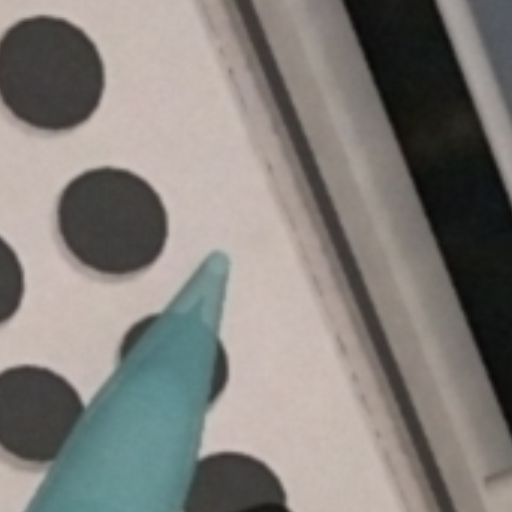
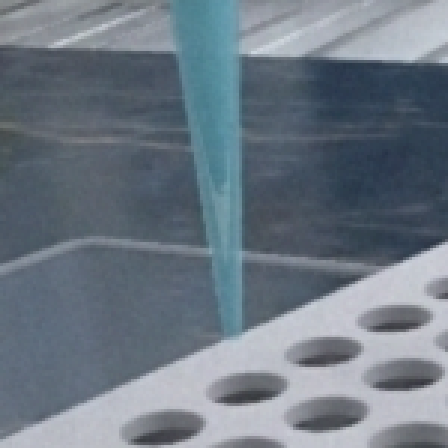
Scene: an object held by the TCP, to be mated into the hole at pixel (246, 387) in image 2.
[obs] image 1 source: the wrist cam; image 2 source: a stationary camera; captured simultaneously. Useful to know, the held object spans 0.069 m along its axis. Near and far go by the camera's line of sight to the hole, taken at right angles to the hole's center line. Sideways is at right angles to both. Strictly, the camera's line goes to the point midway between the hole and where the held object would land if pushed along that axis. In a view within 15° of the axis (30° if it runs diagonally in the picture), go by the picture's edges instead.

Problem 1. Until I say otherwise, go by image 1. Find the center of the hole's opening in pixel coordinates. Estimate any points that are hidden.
(109, 225)
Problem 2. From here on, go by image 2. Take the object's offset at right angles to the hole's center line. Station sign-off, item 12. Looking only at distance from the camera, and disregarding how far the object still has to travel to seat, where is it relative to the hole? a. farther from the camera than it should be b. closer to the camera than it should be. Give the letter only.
a
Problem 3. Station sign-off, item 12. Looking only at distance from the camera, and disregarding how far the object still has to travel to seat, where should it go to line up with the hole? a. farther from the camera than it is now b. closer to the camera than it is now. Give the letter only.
b
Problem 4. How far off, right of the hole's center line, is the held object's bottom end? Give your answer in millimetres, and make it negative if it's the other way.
-0.7
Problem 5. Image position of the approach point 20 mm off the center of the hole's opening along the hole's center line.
(224, 186)
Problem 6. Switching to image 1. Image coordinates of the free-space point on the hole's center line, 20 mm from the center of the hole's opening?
(48, 310)
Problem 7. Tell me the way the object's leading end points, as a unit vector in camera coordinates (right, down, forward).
[0.17, -0.36, 0.92]
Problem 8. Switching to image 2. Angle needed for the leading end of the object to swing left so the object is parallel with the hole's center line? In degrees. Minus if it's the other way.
-1
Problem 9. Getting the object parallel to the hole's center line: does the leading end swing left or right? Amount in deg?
right, 1 degree
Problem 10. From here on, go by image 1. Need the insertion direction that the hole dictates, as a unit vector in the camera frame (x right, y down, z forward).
[0.16, -0.34, 0.93]
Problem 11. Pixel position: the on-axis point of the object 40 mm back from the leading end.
(108, 503)
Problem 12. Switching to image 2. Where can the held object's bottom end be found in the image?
(233, 338)
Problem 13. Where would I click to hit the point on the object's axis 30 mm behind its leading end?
(206, 38)
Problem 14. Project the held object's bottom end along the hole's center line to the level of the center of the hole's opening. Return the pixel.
(235, 358)
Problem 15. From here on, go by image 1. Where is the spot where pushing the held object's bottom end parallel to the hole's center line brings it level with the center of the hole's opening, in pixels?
(222, 253)
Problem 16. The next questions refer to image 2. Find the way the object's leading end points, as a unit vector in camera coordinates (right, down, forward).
[0.06, 0.94, 0.33]
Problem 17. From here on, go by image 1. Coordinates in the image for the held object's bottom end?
(218, 262)
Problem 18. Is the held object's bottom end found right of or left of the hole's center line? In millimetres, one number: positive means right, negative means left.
7.3
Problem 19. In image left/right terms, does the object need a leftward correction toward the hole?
Yes
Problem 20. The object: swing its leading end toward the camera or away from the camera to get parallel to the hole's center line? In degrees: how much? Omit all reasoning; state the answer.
away, 1 degree
